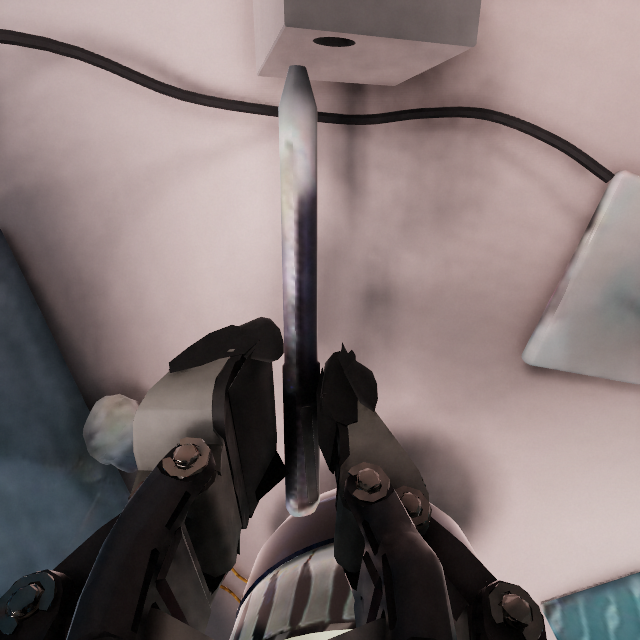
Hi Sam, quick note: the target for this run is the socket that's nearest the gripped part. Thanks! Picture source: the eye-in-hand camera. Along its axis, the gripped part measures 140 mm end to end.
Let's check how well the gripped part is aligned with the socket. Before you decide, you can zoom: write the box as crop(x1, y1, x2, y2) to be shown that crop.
crop(180, 0, 420, 240)
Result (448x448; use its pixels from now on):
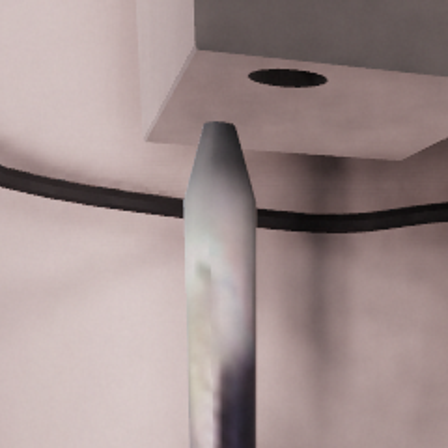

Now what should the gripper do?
Swing the gripped part's rear end 6 degrees further from the camera, pivoting on its leading end. Shift the gripped part 9.9 mm to the right. Then guide it straight in.
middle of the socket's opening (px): [288, 78]
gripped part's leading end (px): [219, 125]
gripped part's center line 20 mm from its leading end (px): [221, 274]

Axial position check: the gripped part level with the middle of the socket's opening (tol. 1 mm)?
no
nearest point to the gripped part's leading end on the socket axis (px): [287, 125]
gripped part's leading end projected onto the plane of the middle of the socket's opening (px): [218, 78]
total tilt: 6 degrees
